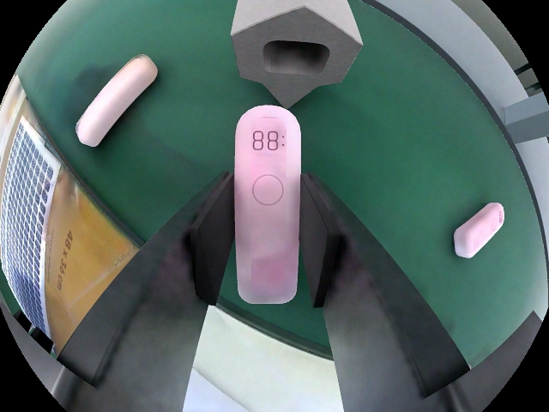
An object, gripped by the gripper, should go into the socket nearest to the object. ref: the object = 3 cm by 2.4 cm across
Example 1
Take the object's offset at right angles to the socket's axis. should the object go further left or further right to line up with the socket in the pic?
further right
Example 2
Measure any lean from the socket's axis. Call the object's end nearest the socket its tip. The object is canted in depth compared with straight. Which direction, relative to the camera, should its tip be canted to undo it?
Away from the camera
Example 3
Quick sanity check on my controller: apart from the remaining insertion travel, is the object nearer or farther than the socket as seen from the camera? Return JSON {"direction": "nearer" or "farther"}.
{"direction": "farther"}
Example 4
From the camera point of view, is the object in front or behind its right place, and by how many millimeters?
Behind, 10.9 mm
